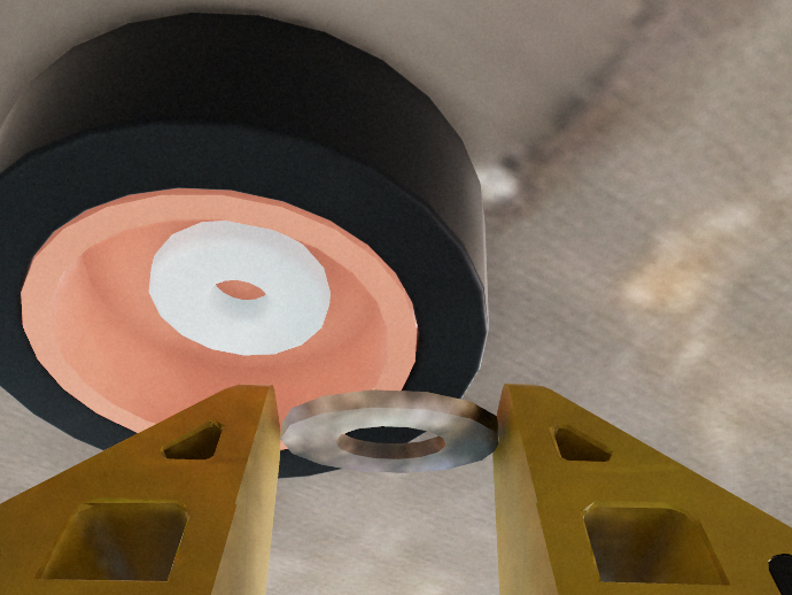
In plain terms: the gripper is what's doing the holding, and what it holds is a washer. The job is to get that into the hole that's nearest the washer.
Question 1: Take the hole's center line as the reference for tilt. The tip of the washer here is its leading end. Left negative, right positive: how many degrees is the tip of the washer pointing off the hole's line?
-3°

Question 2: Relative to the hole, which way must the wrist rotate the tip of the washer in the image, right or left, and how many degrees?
Right, 3 degrees

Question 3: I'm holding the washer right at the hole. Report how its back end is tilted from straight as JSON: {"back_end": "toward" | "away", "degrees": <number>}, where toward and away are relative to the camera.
{"back_end": "away", "degrees": 15}

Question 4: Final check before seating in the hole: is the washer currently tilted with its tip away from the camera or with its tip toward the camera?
It is tilted with its tip 15° toward the camera.

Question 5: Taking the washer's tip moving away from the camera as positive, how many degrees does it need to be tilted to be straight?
15°

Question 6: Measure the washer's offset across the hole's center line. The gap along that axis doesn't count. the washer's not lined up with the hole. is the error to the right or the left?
to the right
